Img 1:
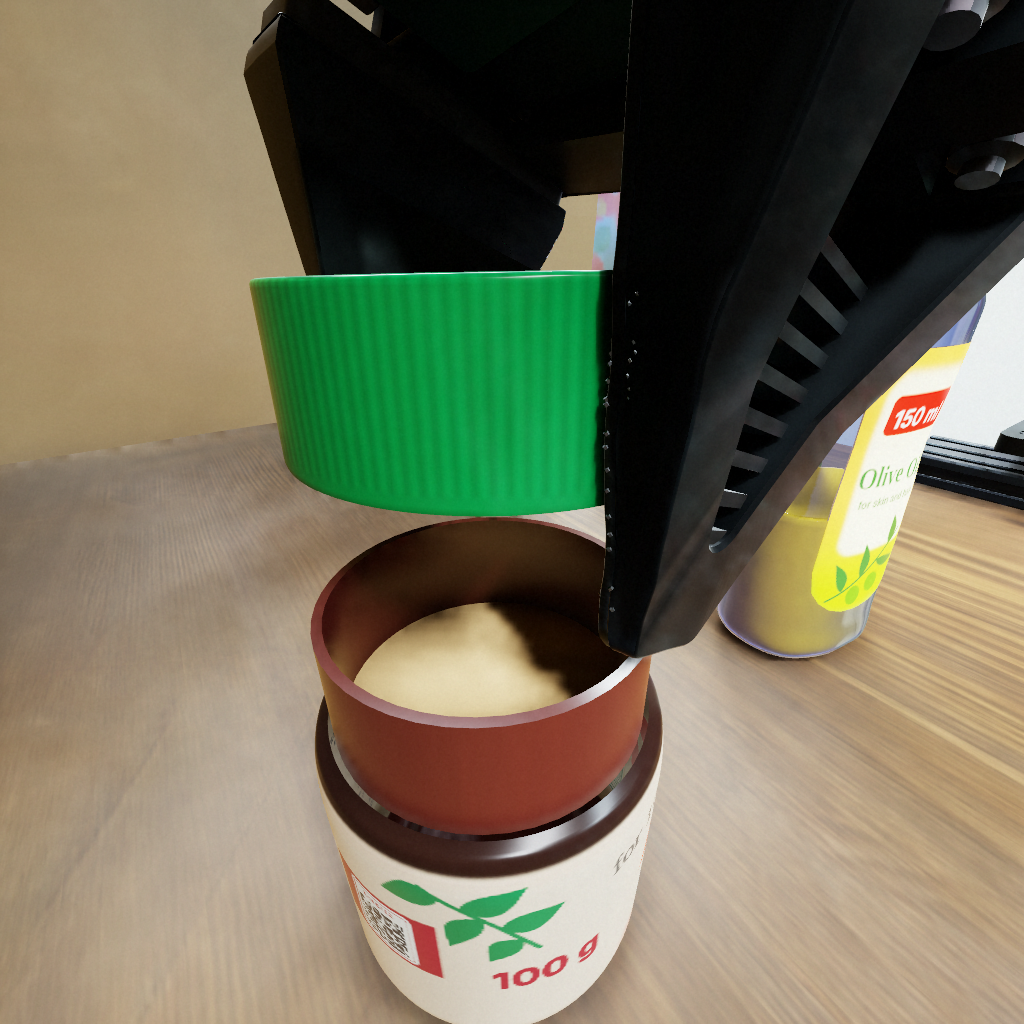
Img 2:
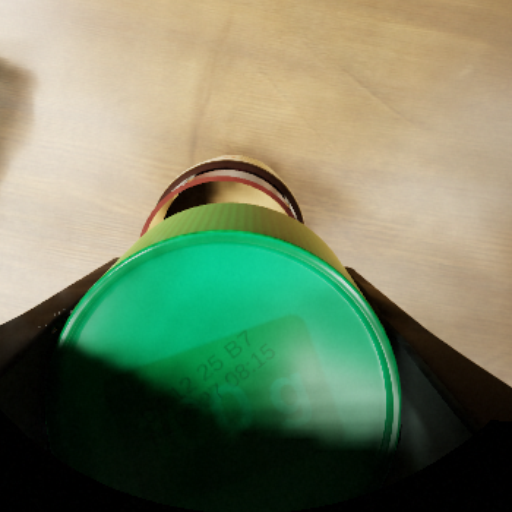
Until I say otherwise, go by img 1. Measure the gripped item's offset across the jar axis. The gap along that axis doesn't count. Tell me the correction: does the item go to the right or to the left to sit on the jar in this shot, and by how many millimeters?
To the left, 3.2 millimeters

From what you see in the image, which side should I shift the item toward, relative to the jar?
The left

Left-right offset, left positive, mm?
-3.2 mm

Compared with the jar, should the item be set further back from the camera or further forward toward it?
Further forward

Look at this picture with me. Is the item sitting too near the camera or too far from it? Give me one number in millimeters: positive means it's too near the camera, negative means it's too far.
-8.8 mm
